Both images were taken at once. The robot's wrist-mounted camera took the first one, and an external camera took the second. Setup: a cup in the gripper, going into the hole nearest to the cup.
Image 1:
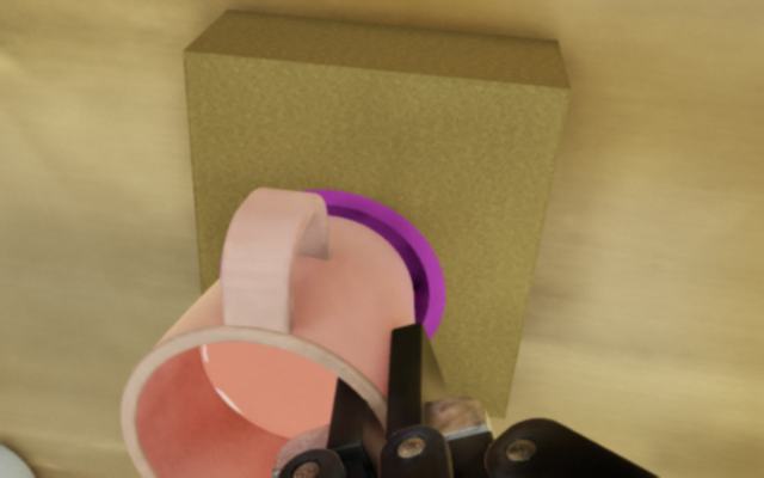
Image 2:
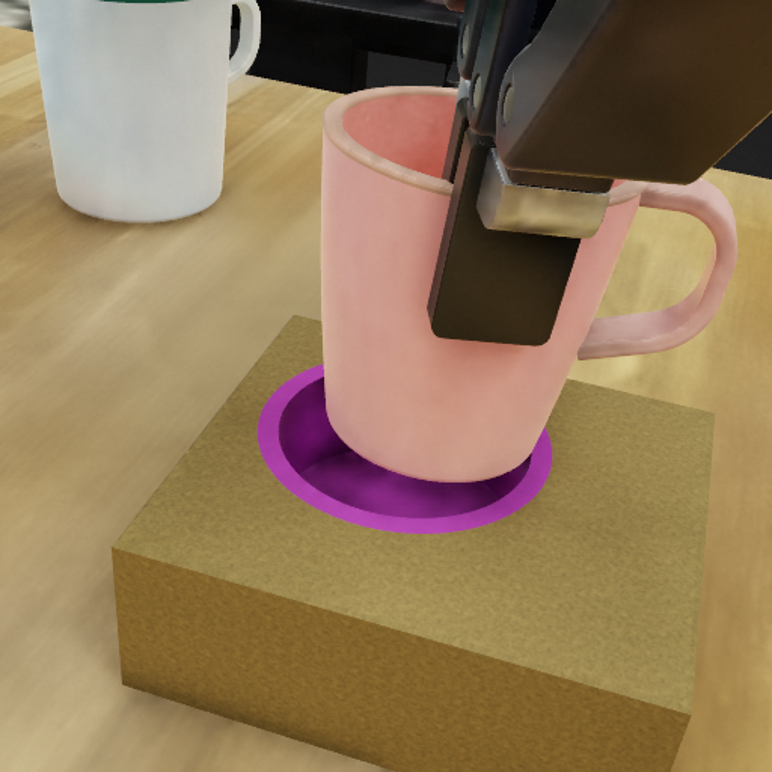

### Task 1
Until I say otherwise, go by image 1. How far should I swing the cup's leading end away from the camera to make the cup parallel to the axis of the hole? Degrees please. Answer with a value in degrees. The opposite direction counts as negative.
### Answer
-2
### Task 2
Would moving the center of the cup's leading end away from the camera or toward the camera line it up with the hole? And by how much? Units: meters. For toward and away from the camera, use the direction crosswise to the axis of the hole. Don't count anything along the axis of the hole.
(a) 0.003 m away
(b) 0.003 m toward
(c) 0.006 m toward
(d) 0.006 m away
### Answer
d
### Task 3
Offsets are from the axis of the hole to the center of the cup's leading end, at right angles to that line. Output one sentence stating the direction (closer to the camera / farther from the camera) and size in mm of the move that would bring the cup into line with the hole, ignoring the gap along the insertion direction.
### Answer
Move it 6 mm farther from the camera.
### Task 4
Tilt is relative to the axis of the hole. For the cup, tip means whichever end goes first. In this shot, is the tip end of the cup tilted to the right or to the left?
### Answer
It's tilted to the right.
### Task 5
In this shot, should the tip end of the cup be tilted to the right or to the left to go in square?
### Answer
It should be tilted to the left.
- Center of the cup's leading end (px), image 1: [332, 286]
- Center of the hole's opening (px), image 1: [331, 290]
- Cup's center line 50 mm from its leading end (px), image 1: [282, 402]
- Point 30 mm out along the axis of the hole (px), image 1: [312, 356]
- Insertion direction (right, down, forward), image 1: [0.11, -0.52, 0.85]
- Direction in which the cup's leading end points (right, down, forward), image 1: [0.17, -0.47, 0.86]
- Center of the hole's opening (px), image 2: [405, 433]
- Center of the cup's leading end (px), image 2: [430, 422]
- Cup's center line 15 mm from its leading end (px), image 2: [441, 365]
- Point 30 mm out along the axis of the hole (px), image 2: [419, 321]
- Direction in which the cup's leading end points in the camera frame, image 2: [-0.14, 0.85, 0.51]
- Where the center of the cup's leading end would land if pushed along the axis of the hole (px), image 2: [427, 442]
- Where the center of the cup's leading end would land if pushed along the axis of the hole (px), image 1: [335, 275]
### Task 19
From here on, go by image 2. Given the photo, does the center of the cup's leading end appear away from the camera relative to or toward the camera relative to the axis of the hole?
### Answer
Toward
